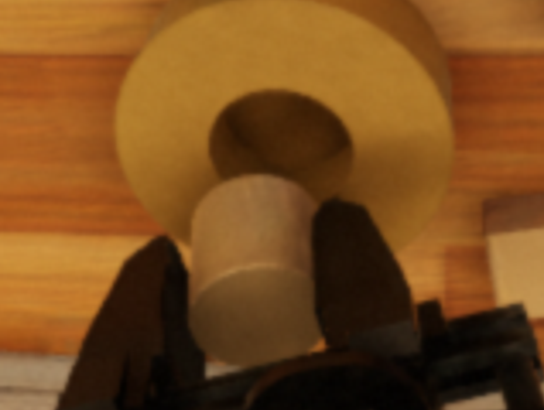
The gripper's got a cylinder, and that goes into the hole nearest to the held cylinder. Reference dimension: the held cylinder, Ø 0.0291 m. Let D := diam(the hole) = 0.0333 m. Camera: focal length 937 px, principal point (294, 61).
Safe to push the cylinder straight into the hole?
No. Tilt the cylinder's tail end 10.5° to the left, pivoting on its leading end. Shift the cylinder 14.9 mm toward the viewer. Then push it straight in.
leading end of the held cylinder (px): (256, 223)
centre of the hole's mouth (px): (280, 152)
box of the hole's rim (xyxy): [208, 89, 354, 210]
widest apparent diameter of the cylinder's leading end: 128 px
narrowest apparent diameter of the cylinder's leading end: 97 px
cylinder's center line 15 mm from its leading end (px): (258, 270)
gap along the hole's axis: 8.4 mm
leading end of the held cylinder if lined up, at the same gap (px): (275, 174)
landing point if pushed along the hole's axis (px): (262, 201)
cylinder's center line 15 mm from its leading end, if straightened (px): (245, 268)
